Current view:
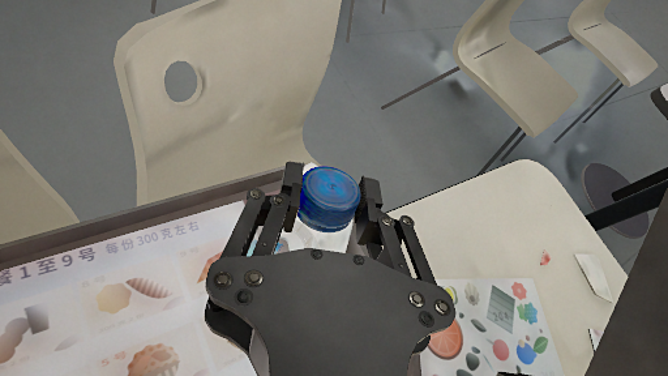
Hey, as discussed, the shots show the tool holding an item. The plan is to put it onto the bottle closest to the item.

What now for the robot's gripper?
Tilt the item's tail end 3° right and 17° down in the image, pivoting on its leading end. Move the item 8.5 mm left and 7.3 mm down in the image. Then slide it straight on.
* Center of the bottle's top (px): (291, 240)
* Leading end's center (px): (322, 209)
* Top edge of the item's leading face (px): (321, 187)
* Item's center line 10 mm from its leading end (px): (328, 196)
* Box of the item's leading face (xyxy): [293, 187, 351, 233]
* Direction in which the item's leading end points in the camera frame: [-0.28, 0.69, 0.67]
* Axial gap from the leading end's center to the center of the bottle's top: 30.3 mm
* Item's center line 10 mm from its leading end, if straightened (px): (329, 201)
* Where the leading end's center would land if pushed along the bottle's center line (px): (306, 230)
